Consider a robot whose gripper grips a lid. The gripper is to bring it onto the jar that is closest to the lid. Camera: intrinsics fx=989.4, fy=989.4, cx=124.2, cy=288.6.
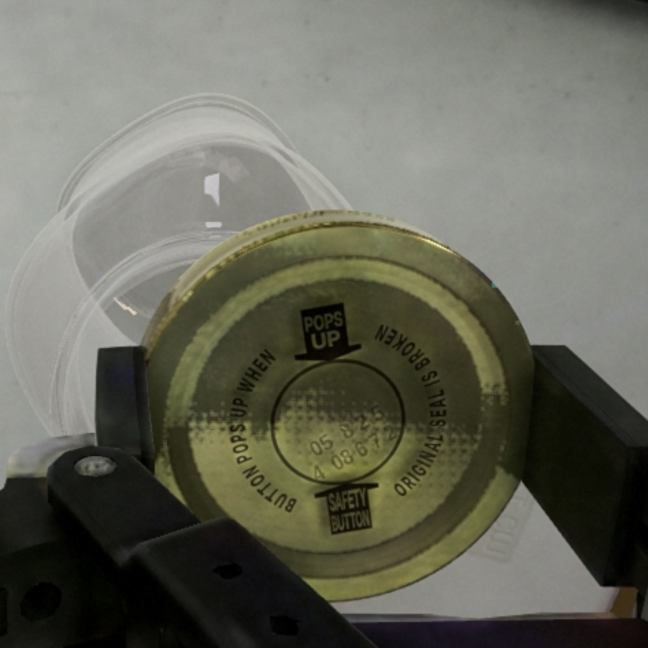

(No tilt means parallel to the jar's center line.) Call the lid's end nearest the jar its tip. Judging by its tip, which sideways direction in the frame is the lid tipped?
Left

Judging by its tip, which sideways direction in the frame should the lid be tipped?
Right

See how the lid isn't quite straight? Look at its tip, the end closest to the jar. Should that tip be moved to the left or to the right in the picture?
Right

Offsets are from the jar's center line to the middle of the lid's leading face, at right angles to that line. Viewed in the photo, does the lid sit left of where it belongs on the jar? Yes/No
No

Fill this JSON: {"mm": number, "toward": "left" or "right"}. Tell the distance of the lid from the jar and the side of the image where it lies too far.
{"mm": 17, "toward": "right"}
